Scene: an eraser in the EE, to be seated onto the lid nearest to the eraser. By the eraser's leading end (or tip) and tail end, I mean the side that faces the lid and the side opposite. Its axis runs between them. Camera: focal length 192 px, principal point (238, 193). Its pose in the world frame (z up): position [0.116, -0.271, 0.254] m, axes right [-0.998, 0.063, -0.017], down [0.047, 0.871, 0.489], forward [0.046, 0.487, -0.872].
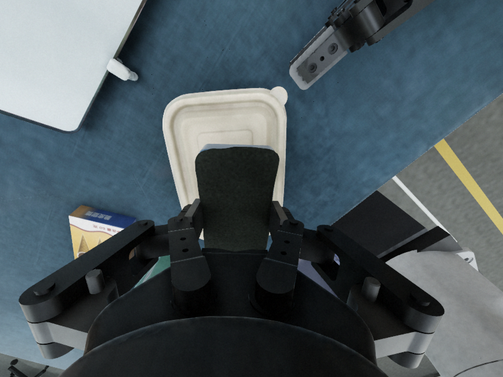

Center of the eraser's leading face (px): (236, 205)
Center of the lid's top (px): (228, 183)
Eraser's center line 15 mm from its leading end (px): (236, 215)
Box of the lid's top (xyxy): [195, 129, 255, 224]
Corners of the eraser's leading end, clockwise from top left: (202, 142), (274, 145), (261, 249), (209, 248)
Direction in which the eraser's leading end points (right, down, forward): [0.00, -0.50, 0.87]
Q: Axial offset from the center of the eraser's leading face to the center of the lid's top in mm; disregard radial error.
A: Unclear from this far: about 50 to 73 mm. A closer look would help.
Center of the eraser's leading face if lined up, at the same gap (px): (225, 210)
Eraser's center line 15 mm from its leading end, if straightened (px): (236, 215)
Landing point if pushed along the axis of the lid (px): (237, 179)
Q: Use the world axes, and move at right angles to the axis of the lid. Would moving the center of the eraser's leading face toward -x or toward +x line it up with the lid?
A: +x
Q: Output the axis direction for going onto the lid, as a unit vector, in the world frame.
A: [0.00, 0.00, -1.00]
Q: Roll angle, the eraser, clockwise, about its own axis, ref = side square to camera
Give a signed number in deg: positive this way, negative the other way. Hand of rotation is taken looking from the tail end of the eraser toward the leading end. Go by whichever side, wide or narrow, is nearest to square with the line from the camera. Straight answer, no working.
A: 0.3
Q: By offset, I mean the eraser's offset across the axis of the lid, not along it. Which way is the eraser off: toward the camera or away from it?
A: Toward the camera, 6.5 mm.
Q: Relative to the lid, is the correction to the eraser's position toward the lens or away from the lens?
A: Away from the lens
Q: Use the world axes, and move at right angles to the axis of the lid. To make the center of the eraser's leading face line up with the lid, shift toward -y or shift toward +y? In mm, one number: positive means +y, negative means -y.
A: 4.9
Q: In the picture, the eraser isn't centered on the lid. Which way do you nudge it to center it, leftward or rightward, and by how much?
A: Leftward, 9.8 mm
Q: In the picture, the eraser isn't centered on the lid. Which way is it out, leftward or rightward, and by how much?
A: Rightward, 9.8 mm
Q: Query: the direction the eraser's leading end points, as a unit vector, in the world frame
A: [0.01, -0.01, -1.00]
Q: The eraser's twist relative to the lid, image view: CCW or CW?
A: CW
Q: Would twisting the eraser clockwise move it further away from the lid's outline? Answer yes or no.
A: Yes
